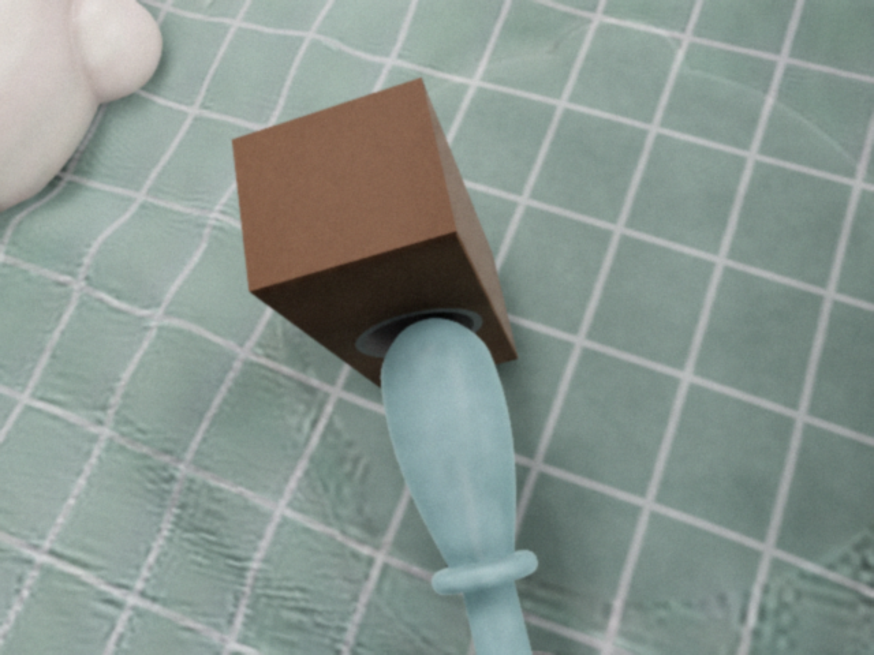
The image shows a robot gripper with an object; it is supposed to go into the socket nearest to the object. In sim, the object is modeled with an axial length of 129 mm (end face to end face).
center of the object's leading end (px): (424, 321)
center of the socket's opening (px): (419, 334)
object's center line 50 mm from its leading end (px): (468, 505)
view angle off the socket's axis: 70°
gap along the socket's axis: 2.6 mm
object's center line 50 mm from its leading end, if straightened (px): (462, 505)
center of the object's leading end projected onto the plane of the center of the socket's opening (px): (423, 312)

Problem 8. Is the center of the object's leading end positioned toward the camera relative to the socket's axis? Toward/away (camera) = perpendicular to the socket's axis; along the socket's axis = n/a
yes

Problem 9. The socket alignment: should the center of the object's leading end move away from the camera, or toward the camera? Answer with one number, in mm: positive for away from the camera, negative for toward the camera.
16.8

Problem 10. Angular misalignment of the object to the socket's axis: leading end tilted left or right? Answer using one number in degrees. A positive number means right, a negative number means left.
-2

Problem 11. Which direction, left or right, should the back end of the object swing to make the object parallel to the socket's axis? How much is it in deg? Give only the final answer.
left, 2°

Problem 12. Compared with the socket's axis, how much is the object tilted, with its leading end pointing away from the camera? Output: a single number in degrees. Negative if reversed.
-6

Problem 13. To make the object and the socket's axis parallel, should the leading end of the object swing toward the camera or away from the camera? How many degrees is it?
away, 6°
